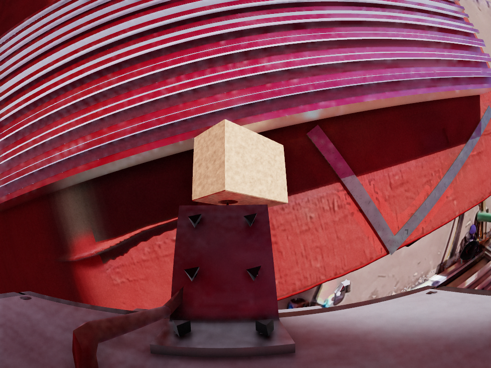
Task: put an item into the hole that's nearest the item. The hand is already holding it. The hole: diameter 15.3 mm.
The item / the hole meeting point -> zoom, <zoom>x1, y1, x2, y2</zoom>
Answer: <zoom>180, 160, 280, 260</zoom>
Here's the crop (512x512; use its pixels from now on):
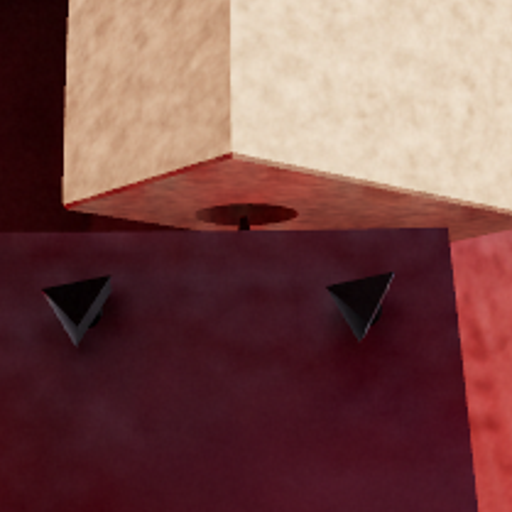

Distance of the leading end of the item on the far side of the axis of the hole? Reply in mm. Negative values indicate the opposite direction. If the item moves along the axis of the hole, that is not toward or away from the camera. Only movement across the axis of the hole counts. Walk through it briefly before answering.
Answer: Leading end at [244, 214], hole at [245, 215]
Gap along the axis ≈ 1.2 mm
Pushed straight in, it lands at [244, 206]
Its miss has a component of 8.9 px nearer to the camera
Scale that way ≈ 1.5 px/mm
Offset = 8.9 / 1.5 = 5.9 mm
Answer: -5.9

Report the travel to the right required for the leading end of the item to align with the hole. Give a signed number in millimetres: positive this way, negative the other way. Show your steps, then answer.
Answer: Leading end at [244, 214], hole at [245, 215]
Gap along the axis ≈ 1.2 mm
Pushed straight in, it lands at [244, 206]
Its miss has a component of 1.3 px to the left
Scale that way ≈ 7.03 px/mm
Offset = 1.3 / 7.03 = 0.2 mm
Answer: +0.2

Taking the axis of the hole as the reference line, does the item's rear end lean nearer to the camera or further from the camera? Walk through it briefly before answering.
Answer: If it were straight, the item would be seen about 78° from end-on
It's seen about 66° from end-on
Its rear end leans 78 - 66 = 12° nearer to the camera, so its leading end points further from the camera
Answer: Nearer
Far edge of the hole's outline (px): [245, 225]
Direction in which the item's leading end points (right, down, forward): [-0.04, -0.88, 0.47]
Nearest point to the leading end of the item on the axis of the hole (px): [245, 223]
